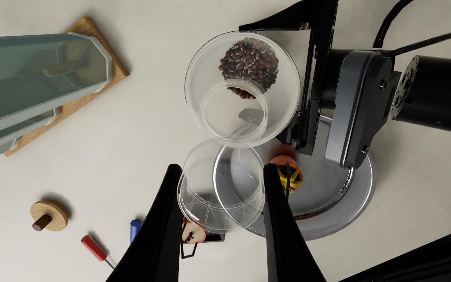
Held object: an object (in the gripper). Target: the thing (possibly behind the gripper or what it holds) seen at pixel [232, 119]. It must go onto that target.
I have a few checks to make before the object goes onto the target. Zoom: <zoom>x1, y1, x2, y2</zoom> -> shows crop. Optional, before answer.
<zoom>110, 40, 310, 240</zoom>
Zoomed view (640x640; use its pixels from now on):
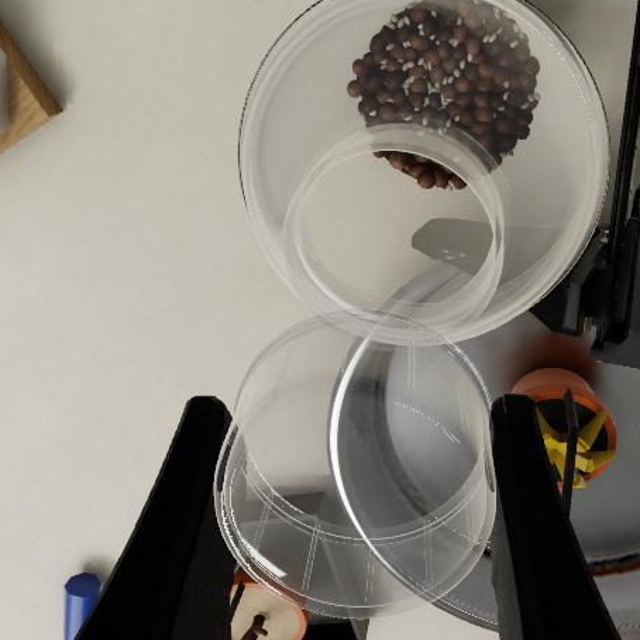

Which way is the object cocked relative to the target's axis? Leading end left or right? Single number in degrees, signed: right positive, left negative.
-4

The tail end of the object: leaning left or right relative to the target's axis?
Right

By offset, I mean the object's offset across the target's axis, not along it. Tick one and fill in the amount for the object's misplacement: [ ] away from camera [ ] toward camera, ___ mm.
Away from camera, 28 mm

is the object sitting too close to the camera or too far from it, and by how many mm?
too far from the camera, 28 mm

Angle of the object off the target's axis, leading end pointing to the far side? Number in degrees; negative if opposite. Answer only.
6

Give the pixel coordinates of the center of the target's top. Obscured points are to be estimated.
(390, 254)

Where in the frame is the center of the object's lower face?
(363, 429)

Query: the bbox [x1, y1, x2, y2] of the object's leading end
[235, 307, 494, 536]

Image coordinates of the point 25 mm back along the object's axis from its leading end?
(352, 511)

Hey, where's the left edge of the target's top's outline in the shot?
(282, 222)

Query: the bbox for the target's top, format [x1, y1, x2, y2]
[280, 142, 503, 352]

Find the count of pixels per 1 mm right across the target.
5.5

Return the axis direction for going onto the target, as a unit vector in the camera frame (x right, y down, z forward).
[0.15, -0.44, 0.89]

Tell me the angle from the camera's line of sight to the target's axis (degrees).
22°

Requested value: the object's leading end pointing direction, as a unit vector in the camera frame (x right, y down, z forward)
[0.06, -0.37, 0.93]

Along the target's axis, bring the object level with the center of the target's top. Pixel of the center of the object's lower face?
(375, 384)

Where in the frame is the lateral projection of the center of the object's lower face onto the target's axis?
(378, 289)
